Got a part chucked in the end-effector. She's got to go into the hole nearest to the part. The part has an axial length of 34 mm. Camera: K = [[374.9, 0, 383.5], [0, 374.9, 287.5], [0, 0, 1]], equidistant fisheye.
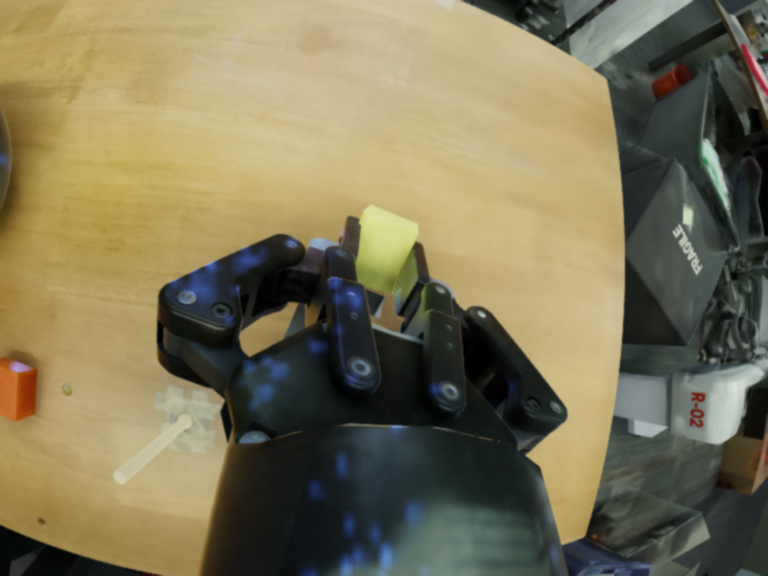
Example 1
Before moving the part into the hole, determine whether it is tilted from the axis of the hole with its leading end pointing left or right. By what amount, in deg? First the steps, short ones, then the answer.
Leading end at (367, 277)
30 mm back along its center line: (390, 224)
If it were straight, that would be at (393, 226)
The difference has a component of 4.1 px left
At about 2.03 px/mm, that's 4.1 / 2.03 = 2.0 mm
Its back end leans asin(2.0 / 30) = 4° that way, so its leading end points right
Answer: 4 degrees right
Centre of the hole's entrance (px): (356, 296)
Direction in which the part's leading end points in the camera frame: [-0.39, 0.87, 0.32]
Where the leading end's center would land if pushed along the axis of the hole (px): (358, 295)
